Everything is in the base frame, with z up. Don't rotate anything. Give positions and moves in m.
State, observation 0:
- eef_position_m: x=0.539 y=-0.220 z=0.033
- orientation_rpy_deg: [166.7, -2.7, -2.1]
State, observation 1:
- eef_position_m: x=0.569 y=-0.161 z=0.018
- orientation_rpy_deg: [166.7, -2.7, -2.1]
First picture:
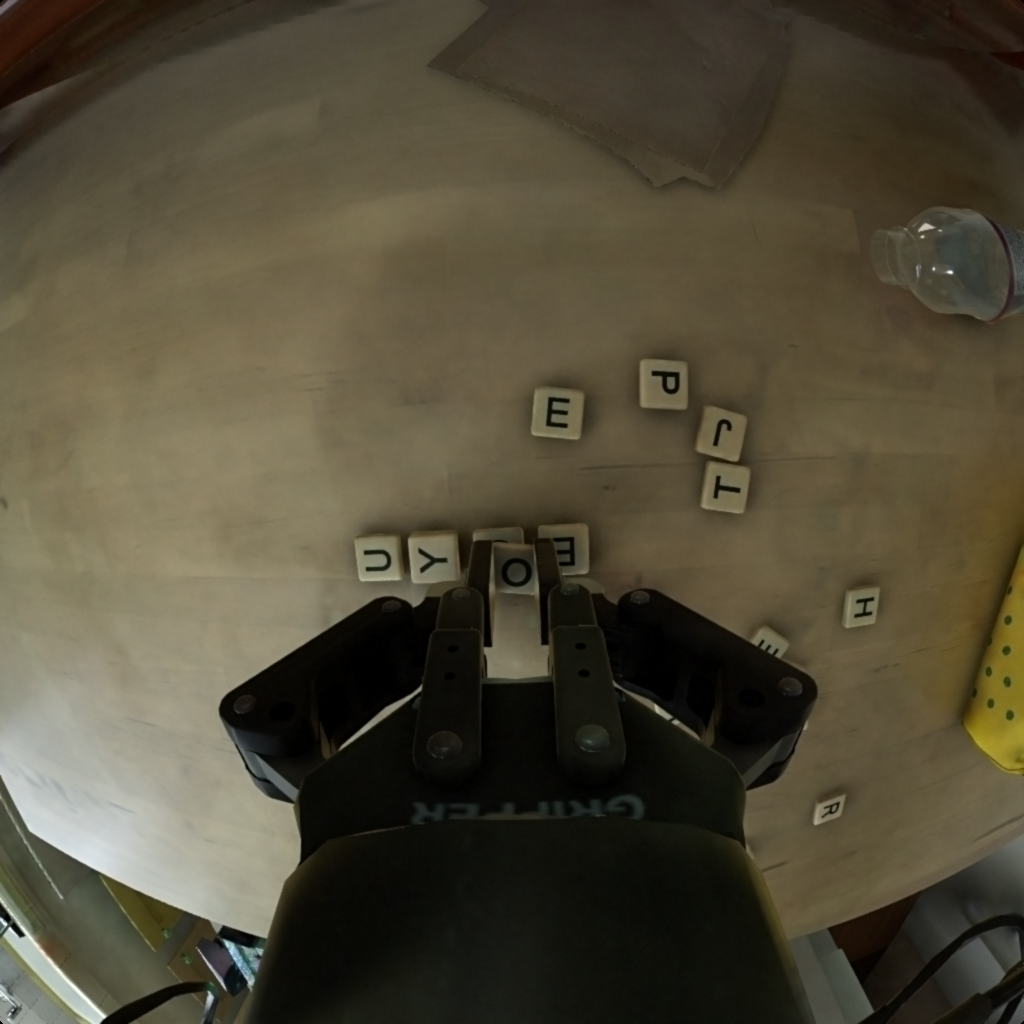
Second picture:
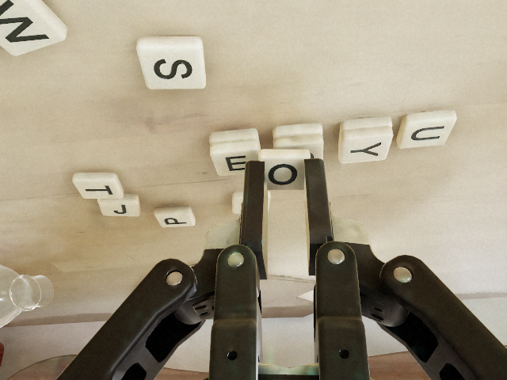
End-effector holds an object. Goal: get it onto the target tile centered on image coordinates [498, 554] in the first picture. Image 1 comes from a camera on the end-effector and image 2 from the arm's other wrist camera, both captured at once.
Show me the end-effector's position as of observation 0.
x=0.539 y=-0.220 z=0.033

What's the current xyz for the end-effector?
x=0.569 y=-0.161 z=0.018
